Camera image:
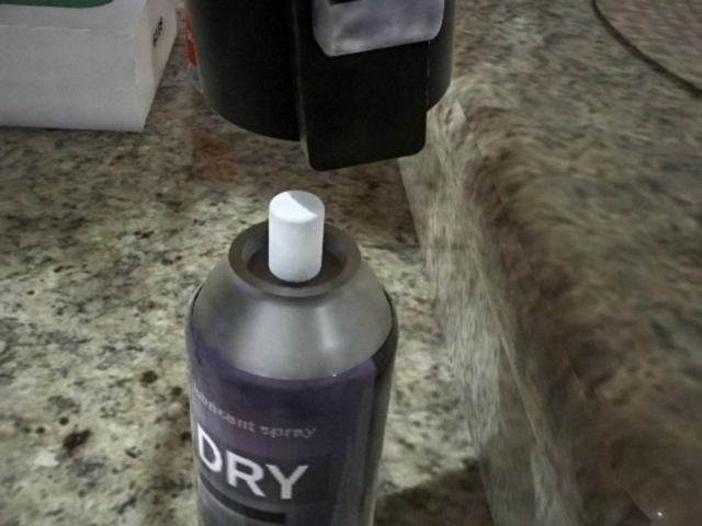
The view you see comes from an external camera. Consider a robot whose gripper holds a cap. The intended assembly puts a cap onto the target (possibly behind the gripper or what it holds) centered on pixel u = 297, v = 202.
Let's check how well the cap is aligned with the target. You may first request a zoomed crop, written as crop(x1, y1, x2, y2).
crop(210, 0, 580, 370)
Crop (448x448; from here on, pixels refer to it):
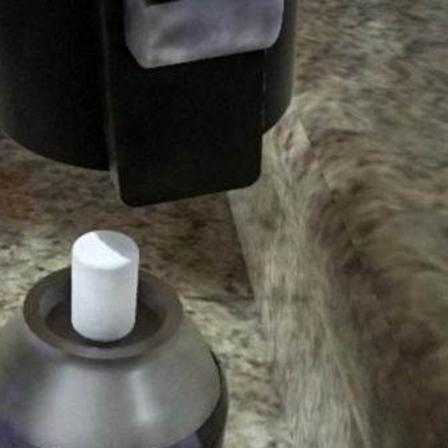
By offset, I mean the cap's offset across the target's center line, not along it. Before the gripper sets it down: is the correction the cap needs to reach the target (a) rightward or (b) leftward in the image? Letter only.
b
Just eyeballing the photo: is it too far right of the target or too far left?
It's too far right.
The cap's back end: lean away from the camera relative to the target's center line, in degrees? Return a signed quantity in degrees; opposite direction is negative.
-6.6
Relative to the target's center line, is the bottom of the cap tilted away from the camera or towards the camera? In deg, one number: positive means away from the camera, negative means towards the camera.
6.6
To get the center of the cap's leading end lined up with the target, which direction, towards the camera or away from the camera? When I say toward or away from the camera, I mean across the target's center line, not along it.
Towards
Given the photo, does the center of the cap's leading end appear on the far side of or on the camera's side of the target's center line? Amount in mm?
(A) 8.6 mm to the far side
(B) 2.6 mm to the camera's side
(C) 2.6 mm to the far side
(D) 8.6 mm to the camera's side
A
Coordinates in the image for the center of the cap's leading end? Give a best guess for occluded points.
[141, 84]
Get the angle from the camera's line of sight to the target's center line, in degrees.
57.1
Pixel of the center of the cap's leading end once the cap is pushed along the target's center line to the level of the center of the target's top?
[133, 221]
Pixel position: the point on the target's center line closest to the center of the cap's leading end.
[110, 105]
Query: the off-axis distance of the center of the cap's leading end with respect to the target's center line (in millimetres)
9.9
